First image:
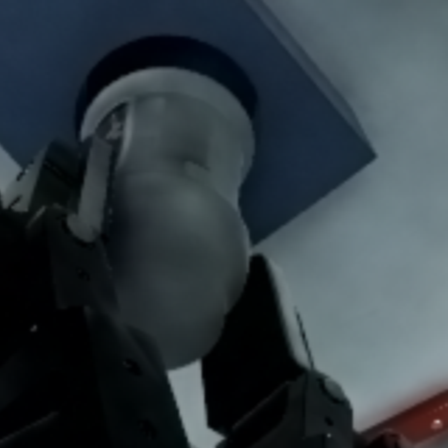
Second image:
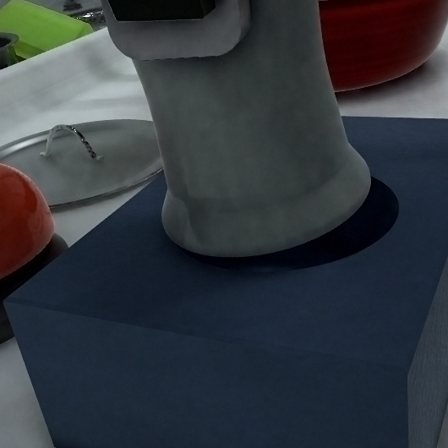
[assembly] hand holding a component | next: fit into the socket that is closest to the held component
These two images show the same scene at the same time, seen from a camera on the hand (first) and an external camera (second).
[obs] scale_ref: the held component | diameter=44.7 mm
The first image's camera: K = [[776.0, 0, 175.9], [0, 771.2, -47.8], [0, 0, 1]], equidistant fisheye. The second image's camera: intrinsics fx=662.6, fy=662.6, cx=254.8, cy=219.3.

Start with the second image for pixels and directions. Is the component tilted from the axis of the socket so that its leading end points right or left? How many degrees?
6 deg right
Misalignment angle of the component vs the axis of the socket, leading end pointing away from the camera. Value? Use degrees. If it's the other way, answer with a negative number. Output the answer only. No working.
2
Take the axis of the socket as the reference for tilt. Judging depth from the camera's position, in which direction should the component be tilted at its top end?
Away from the camera's position
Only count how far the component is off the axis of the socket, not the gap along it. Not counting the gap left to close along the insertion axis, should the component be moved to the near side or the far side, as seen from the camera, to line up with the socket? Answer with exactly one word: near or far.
far
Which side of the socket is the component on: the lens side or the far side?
the lens side
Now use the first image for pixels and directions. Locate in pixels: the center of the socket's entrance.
(167, 125)
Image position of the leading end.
(167, 143)
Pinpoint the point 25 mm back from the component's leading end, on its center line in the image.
(161, 196)
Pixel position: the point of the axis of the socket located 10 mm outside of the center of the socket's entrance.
(166, 139)
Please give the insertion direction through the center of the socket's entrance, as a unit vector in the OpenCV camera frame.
[0.03, -0.16, 0.99]
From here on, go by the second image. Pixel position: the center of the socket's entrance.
(282, 210)
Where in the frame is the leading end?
(266, 198)
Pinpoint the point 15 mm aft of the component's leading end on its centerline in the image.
(250, 135)
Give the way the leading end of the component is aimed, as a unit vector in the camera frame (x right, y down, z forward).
[0.22, 0.85, 0.48]
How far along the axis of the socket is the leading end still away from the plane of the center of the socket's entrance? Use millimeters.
4.0 mm
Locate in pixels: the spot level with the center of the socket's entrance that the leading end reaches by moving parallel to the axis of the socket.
(268, 215)
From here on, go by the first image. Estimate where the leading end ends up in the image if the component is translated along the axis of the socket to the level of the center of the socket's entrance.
(167, 137)
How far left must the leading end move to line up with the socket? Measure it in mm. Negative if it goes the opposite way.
0.4
